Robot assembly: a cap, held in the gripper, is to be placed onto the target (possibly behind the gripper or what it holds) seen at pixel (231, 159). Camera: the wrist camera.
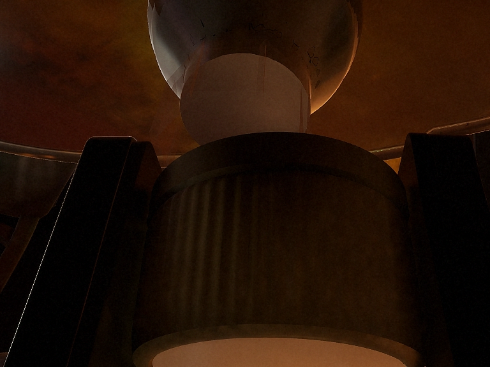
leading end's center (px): [276, 215]
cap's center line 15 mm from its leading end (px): [275, 328]
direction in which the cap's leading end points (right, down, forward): [0.04, -0.82, 0.56]
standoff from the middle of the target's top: 17.3 mm
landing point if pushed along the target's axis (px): [278, 135]
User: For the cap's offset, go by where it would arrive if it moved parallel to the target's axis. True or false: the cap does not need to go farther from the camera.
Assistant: False
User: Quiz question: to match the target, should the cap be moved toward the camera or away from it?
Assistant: Away from it
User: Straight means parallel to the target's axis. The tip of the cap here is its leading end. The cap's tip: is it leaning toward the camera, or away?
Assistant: toward
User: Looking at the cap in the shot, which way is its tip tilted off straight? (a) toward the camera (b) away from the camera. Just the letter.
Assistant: a
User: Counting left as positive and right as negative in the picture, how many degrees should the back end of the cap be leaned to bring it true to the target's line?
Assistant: 2°
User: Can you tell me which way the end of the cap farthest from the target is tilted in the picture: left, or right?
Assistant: Right
